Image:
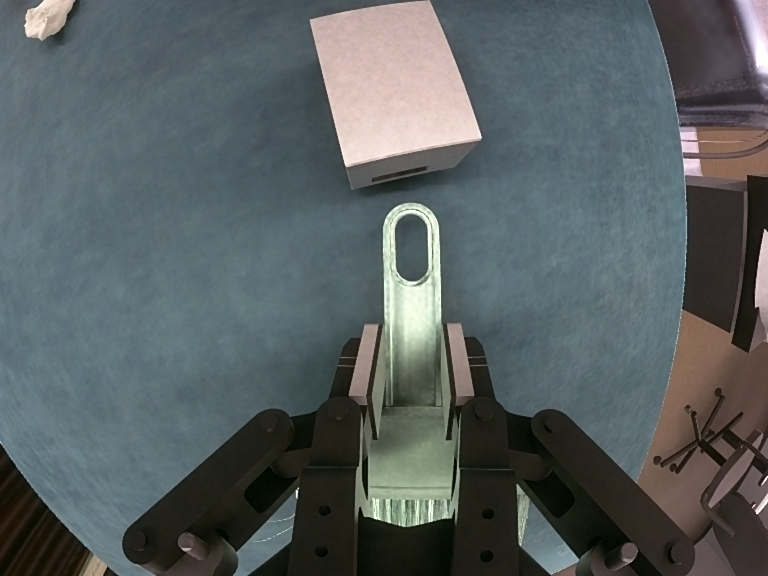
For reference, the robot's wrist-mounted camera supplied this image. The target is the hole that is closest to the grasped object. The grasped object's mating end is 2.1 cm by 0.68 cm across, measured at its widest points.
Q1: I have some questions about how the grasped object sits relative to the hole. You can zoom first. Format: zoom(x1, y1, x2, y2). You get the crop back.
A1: zoom(260, 100, 600, 440)
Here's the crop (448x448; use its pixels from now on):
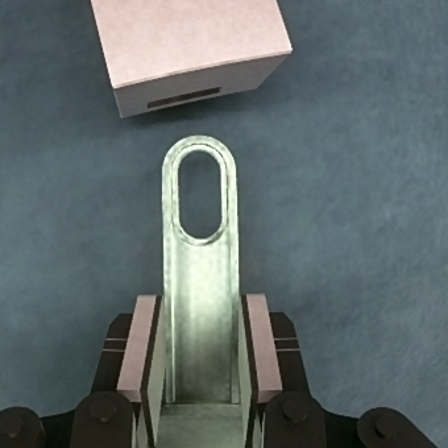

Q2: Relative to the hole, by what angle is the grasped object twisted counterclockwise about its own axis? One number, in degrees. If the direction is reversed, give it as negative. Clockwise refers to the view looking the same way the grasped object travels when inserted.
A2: 8

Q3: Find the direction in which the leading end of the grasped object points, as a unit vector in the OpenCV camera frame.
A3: [-0.03, -0.99, -0.12]

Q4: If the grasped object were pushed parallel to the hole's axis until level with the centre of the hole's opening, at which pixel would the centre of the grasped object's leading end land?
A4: x=186, y=94

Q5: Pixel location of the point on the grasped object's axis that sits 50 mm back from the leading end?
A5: x=201, y=311

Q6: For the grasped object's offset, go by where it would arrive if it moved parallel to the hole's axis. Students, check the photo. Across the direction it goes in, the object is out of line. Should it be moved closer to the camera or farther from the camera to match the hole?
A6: Farther

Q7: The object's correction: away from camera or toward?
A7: Away from the camera.

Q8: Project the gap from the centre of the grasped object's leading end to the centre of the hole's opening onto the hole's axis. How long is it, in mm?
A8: 13 mm

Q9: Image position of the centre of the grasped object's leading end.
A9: x=198, y=136

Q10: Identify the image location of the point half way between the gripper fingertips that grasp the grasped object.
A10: x=201, y=335

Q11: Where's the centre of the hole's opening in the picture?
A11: x=184, y=97

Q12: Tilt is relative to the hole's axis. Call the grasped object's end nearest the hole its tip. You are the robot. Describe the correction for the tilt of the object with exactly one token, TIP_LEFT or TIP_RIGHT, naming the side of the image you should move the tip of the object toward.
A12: TIP_LEFT

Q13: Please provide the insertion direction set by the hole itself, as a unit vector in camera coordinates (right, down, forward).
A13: [-0.24, -0.96, -0.10]

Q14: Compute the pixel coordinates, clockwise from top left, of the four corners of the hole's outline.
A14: x=147, y=102, x=223, y=86, x=218, y=92, x=147, y=108

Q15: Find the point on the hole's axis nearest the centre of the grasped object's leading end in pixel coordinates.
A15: x=195, y=138

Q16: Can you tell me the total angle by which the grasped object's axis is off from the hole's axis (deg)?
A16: 13 degrees
